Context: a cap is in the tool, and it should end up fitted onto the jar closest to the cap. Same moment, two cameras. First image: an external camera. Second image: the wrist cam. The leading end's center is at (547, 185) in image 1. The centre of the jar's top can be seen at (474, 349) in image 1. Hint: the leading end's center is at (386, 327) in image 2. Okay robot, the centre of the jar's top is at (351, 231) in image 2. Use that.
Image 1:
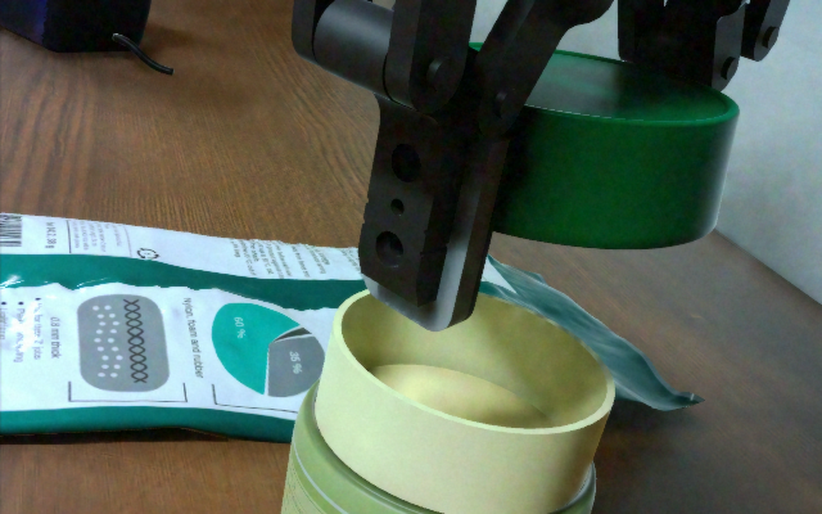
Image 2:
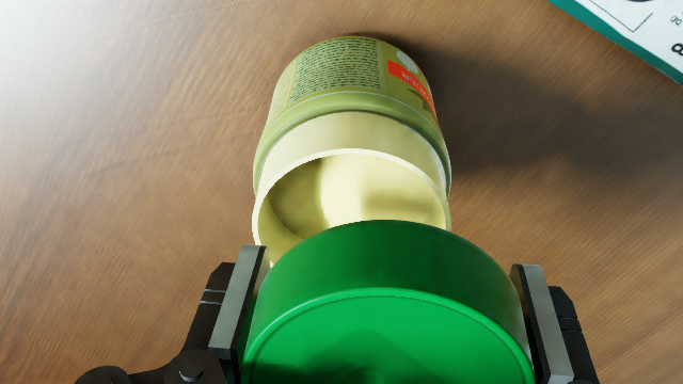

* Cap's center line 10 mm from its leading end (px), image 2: (385, 356)
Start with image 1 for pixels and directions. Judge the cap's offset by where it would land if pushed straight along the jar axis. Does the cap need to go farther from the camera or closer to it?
Closer to the camera, by 8.0 mm.
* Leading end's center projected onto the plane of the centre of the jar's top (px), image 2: (381, 233)
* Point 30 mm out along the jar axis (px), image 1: (511, 220)
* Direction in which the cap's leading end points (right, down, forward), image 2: [0.08, -0.53, 0.84]
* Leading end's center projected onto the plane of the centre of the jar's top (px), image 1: (500, 340)
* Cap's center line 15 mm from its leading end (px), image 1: (560, 114)
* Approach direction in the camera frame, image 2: [0.02, -0.61, 0.80]
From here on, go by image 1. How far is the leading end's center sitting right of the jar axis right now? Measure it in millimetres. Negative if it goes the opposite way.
+4.8
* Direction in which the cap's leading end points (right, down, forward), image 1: [-0.12, 0.92, 0.38]
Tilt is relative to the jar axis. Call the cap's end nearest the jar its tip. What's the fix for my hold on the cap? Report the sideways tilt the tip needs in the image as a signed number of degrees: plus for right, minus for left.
-6°
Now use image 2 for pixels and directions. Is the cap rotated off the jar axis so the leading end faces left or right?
Right
